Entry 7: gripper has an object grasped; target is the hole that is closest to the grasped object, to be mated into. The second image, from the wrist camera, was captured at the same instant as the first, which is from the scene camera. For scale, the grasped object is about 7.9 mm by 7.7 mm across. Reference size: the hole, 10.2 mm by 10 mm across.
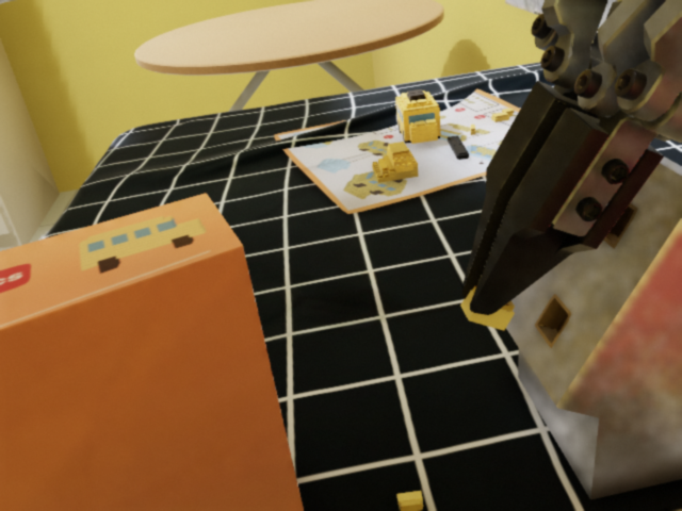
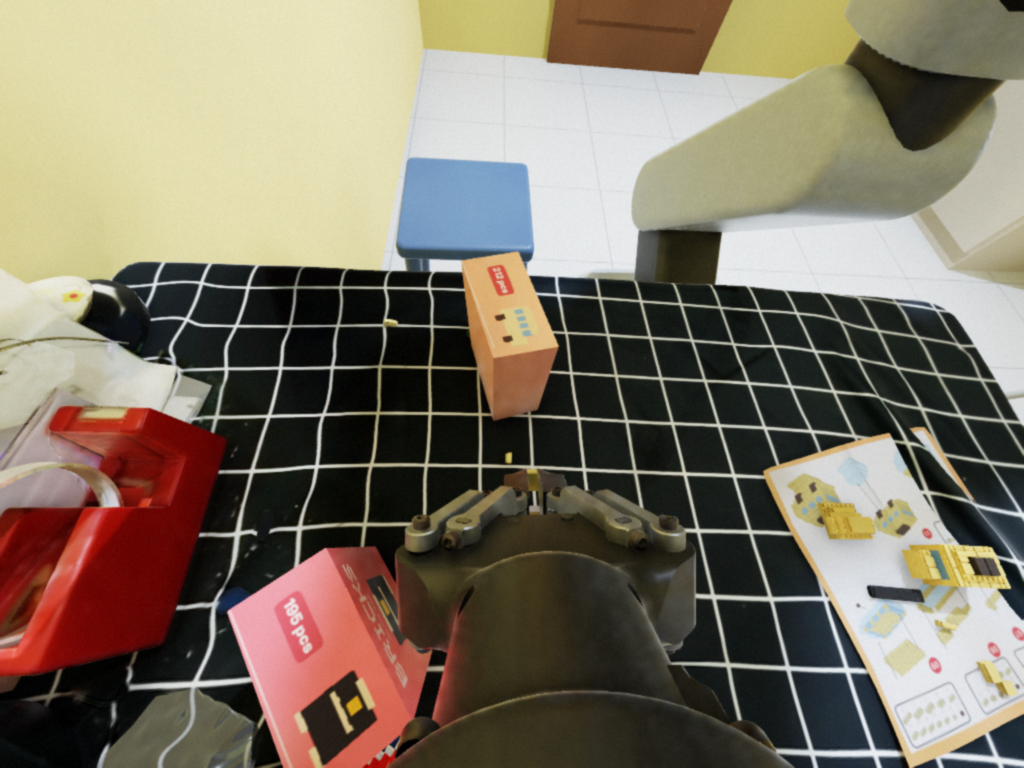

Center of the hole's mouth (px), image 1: x=552, y=320
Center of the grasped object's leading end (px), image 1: x=505, y=312
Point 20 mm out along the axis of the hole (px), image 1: x=494, y=303
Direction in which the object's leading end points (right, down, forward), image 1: [0.92, 0.27, 0.28]
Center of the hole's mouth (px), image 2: x=532, y=515
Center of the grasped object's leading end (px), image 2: x=530, y=489
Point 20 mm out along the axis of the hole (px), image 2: x=533, y=484
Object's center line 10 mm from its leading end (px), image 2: x=531, y=473
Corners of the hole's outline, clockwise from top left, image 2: x=523, y=512, x=539, y=512, x=542, y=519, x=525, y=519
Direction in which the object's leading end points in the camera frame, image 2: [-0.03, 1.00, 0.07]
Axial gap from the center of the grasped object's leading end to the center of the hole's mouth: 16.4 mm
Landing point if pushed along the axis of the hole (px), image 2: x=530, y=515
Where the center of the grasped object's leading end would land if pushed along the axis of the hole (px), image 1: x=553, y=325
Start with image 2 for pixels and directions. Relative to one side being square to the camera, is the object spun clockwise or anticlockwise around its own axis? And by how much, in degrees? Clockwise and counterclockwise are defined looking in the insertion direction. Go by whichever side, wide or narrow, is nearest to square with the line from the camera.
Can't tell exactly from this view: probably between 18.0° clockwise and 19.0° anticlockwise. A closer look or another angle would help.
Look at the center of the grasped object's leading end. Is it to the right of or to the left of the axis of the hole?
Left
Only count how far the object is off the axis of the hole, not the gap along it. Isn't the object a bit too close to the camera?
No
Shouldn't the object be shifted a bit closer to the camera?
Yes
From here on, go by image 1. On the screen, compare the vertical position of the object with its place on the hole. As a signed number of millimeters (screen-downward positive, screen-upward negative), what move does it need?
-1.5 mm
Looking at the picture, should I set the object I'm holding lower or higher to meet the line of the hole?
higher
